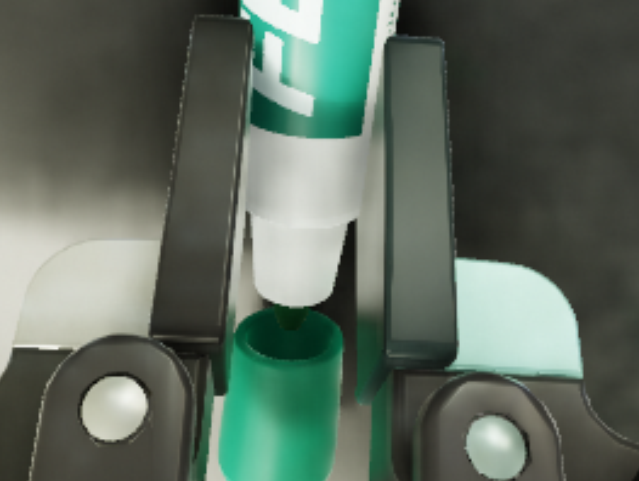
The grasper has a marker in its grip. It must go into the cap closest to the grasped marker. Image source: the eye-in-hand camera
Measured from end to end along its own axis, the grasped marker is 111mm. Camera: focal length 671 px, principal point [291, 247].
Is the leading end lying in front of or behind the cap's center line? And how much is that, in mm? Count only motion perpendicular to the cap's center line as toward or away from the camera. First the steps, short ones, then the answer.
Leading end at [289, 325], cap at [289, 333]
Gap along the axis ≈ 0.5 mm
Pushed straight in, it lands at [289, 328]
Its miss has a component of 5.6 px away from the viewer
Scale that way ≈ 3.68 px/mm
Offset = 5.6 / 3.68 = 1.5 mm
=> Behind, 1.5 mm

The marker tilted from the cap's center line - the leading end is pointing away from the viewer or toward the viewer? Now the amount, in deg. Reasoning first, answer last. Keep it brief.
If it were straight, the marker would be seen about 58° from end-on
It's seen about 53° from end-on
Its back end leans 58 - 53 = 5° toward the viewer, so its leading end points away from the viewer
=> Away, 5°

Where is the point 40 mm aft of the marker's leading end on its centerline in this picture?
[314, 51]

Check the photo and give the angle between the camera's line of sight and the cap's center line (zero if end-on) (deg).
57°

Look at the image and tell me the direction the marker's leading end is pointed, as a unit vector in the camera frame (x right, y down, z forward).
[-0.07, 0.86, 0.50]

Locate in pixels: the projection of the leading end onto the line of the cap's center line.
[290, 331]
